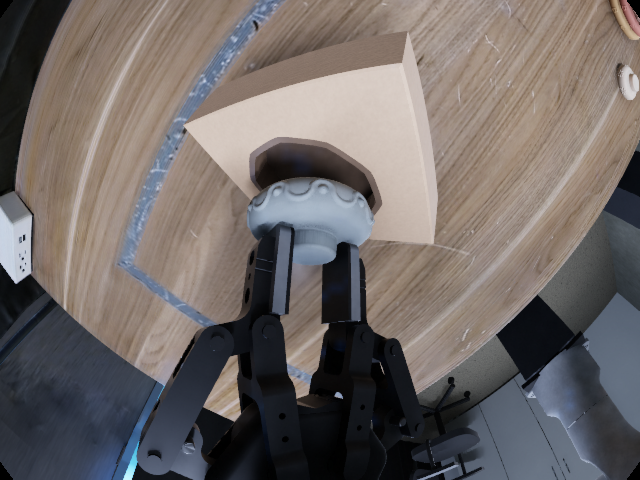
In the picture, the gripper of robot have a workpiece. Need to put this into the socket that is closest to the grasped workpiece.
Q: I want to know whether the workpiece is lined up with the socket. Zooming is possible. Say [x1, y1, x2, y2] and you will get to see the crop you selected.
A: [210, 80, 440, 310]
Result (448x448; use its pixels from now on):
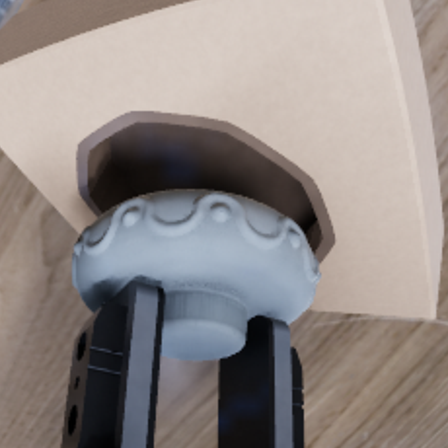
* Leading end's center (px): (196, 249)
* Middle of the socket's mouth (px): (198, 214)
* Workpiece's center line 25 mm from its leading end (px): (192, 340)
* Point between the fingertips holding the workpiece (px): (194, 339)
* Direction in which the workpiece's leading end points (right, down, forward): [0.02, -0.91, 0.40]
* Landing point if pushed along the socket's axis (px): (208, 218)
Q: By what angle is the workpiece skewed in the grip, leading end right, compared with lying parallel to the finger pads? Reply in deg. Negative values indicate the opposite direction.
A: 0
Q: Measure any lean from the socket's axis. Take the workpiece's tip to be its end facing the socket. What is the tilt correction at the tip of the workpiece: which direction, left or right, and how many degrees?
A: Right, 16°
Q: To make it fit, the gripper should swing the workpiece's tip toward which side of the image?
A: Right
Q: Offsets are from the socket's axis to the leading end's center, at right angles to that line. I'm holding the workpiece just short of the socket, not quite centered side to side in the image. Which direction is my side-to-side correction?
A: Leftward.
